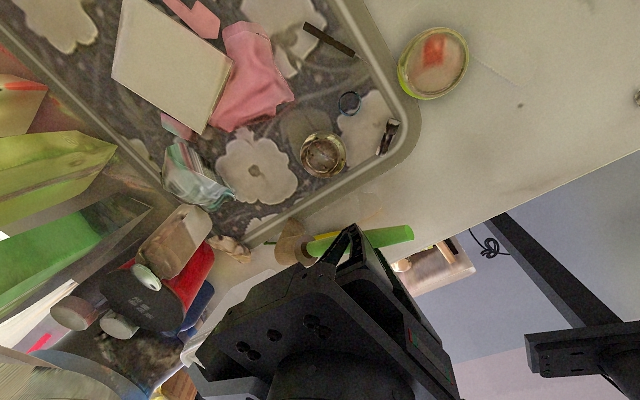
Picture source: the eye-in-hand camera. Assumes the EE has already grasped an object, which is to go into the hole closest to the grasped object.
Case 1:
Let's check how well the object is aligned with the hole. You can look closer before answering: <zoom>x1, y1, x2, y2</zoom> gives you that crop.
<zoom>270, 190, 370, 290</zoom>
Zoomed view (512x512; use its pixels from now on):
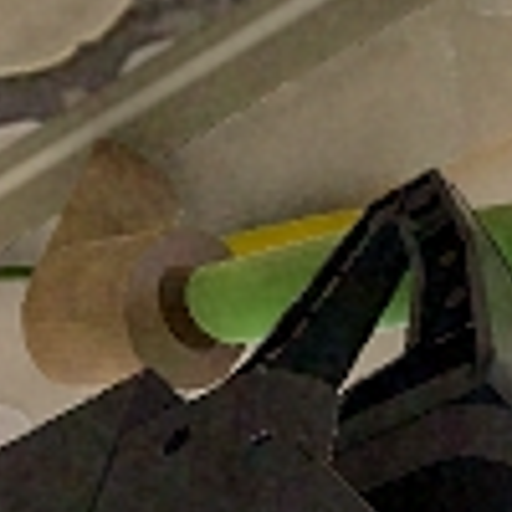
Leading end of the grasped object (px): [208, 307]
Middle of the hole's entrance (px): [190, 308]
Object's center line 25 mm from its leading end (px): [291, 292]
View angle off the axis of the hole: 36.6 deg
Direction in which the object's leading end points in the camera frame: [-0.59, 0.26, 0.76]
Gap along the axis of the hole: 0.50 cm
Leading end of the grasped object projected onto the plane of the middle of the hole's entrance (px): [192, 308]
